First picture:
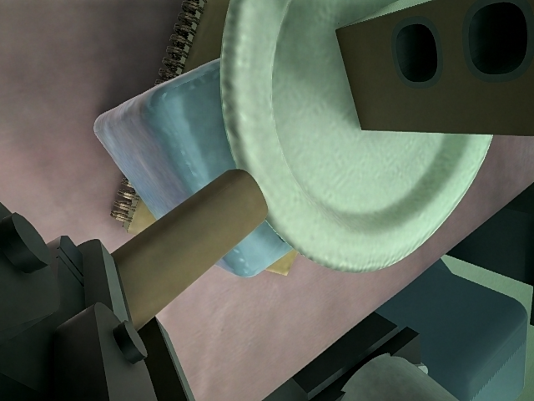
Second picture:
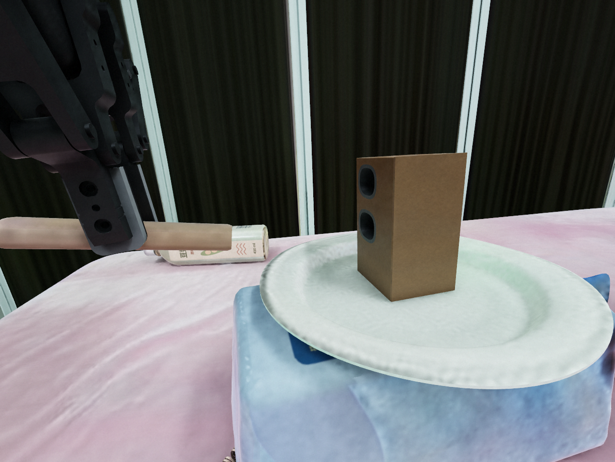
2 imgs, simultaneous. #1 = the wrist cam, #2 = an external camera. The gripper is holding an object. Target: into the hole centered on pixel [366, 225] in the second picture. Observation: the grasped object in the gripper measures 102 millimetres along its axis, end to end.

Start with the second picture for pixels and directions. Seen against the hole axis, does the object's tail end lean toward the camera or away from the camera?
toward
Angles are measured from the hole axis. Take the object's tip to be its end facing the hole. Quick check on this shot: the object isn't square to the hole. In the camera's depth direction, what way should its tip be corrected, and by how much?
Toward the camera, 5°
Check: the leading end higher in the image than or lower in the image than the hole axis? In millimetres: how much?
higher, 3 mm
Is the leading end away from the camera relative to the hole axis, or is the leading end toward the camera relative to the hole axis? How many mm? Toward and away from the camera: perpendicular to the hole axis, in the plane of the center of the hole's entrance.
toward, 11 mm
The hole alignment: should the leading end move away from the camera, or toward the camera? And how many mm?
away, 11 mm
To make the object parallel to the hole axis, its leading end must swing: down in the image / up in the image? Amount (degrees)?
up, 8°
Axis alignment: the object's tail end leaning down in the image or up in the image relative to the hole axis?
up
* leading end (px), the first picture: [250, 192]
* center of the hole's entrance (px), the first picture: [415, 54]
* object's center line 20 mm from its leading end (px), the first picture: [196, 234]
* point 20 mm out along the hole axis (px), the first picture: [381, 74]
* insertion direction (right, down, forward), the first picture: [0.78, -0.50, 0.37]
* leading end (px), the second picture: [231, 237]
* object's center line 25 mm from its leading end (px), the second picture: [183, 236]
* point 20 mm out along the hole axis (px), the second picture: [338, 229]
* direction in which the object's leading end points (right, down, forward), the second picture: [0.96, 0.03, 0.28]
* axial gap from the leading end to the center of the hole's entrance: 87 mm
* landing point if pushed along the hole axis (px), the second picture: [373, 221]
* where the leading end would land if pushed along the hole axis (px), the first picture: [433, 78]
